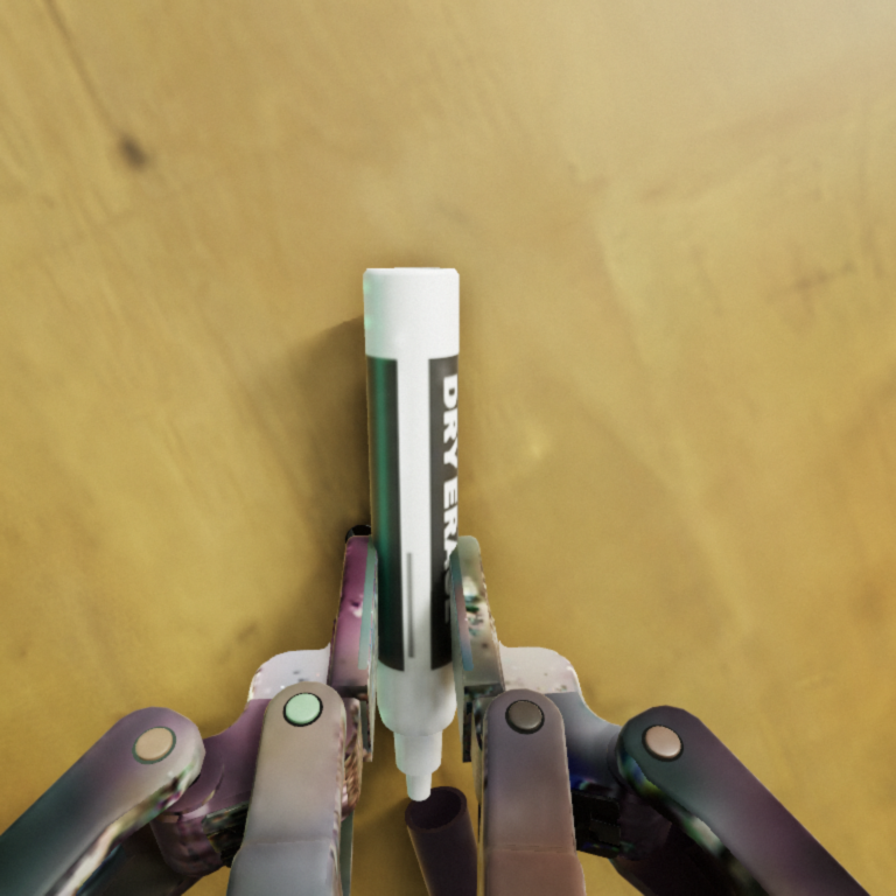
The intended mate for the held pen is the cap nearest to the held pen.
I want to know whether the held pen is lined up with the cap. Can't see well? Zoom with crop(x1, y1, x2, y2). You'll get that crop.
crop(320, 620, 560, 860)
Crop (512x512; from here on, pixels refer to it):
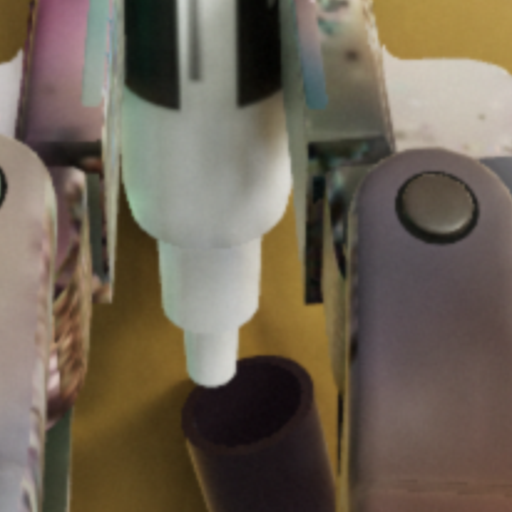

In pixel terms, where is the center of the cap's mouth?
x=247, y=403

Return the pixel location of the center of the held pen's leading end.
x=211, y=368

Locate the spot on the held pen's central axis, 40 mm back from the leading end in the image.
x=206, y=22

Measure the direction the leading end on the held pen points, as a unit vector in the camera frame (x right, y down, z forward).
[0.00, 0.96, 0.26]

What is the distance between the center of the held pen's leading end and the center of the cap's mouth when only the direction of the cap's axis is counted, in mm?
5.8 mm

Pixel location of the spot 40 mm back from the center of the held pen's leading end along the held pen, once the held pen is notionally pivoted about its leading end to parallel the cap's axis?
x=114, y=22

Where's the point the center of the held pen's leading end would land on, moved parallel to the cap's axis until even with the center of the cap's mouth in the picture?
x=224, y=415

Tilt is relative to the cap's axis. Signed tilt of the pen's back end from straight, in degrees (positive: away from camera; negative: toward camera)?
-6°

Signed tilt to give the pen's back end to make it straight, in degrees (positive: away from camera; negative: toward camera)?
+6°

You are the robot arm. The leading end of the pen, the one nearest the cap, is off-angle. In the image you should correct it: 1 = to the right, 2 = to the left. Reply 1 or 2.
1

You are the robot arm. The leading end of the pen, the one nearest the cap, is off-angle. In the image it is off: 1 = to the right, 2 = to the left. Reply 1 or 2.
2

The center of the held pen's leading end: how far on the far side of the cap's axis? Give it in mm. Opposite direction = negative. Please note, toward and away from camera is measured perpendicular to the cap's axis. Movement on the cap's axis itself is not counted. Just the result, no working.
-0.6

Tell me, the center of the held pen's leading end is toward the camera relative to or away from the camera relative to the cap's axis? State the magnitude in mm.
Toward, 0.6 mm
